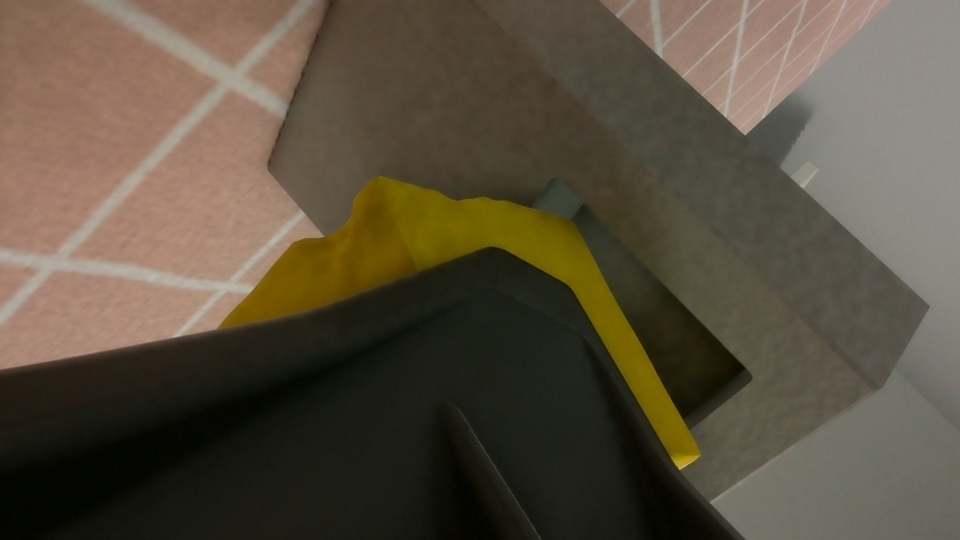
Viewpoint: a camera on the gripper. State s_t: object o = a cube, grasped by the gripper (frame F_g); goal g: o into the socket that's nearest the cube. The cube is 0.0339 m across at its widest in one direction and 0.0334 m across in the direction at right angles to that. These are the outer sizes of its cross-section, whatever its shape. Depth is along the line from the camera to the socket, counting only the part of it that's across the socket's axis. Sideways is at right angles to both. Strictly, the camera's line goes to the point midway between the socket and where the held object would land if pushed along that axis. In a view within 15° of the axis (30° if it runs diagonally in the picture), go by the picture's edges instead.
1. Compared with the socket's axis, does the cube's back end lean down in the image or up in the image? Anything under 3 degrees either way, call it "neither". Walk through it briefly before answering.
Leading end at (538, 399)
10 mm back along its center line: (486, 396)
If it were straight, that would be at (491, 435)
The difference has a component of 33.4 px up in the image
At about 8.44 px/mm, that's 33.4 / 8.44 = 4.0 mm
Its back end leans asin(4.0 / 10) = 24° that way, so its leading end points down in the image
So: Up
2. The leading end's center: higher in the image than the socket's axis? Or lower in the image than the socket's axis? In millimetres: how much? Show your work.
Leading end at (538, 399), socket at (577, 349)
Gap along the axis ≈ 10.0 mm
Pushed straight in, it lands at (578, 367)
Its miss has a component of 15.1 px down in the image
Scale that way ≈ 7.37 px/mm
Offset = 15.1 / 7.37 = 2.0 mm
So: Lower, 2.0 mm
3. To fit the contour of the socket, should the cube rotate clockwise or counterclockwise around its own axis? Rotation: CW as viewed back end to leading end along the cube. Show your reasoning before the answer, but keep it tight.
Across its leading end, its midline runs from (489, 293) to (595, 523)
Matched to the socket, that would run from (484, 298) to (601, 519)
So it's rolled about 4° clockwise
So: Counterclockwise
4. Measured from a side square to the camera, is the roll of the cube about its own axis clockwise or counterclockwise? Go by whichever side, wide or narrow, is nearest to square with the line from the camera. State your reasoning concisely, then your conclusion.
Across its leading end, its midline runs from (489, 293) to (595, 523)
Square to the camera, that would run from (542, 269) to (533, 535)
So it's rolled about 32° counterclockwise
So: Counterclockwise
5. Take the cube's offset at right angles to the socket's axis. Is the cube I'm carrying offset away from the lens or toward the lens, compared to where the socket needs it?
It's offset away from the lens.
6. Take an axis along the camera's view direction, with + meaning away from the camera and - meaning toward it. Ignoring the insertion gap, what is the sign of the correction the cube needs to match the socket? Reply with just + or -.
-
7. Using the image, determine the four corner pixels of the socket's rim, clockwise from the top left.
(555, 173), (755, 377), (598, 503), (443, 327)
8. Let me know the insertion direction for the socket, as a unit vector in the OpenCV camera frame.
[0.61, -0.32, 0.72]
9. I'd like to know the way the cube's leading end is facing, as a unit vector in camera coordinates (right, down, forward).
[0.67, 0.14, 0.73]
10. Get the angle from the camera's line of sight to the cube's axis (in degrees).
38 degrees
